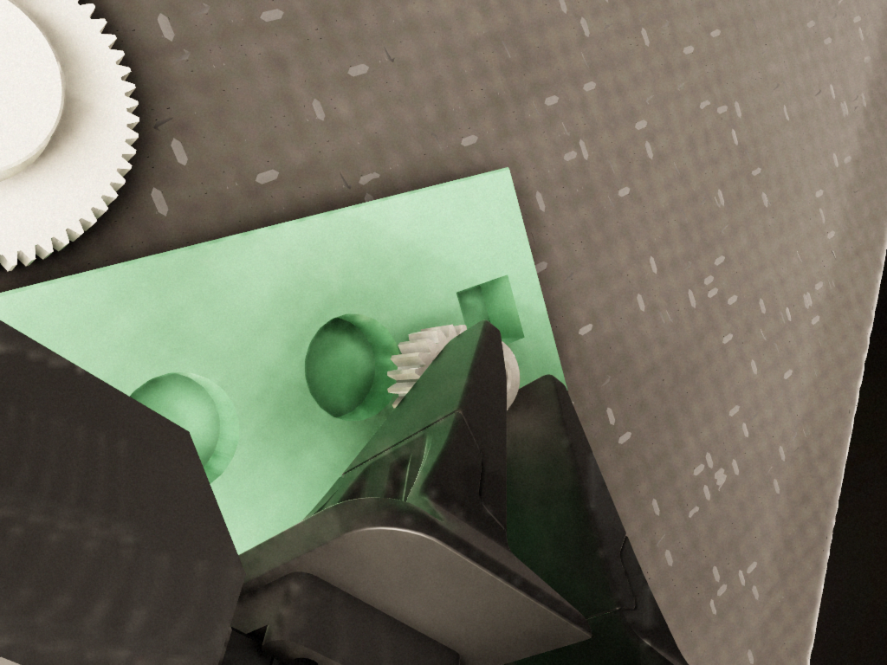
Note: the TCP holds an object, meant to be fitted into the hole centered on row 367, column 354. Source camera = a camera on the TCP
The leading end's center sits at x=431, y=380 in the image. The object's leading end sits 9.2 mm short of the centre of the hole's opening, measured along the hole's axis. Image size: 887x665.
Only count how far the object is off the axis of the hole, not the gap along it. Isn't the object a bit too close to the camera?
No
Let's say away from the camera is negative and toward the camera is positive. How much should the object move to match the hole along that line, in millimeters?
+14.0 mm
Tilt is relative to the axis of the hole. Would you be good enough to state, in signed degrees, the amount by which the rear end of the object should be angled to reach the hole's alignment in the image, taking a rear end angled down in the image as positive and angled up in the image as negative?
+3°
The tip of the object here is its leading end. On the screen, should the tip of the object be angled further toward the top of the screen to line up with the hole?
Yes
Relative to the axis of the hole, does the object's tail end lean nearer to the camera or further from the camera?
further
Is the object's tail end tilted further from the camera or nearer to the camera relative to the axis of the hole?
further
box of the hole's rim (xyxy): [304, 314, 400, 421]
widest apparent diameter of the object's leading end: 104 px
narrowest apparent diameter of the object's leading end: 84 px
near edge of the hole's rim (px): x=304, y=366
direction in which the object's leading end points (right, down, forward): [-0.59, 0.09, 0.80]
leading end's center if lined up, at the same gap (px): x=374, y=367
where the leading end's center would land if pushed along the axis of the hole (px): x=409, y=380
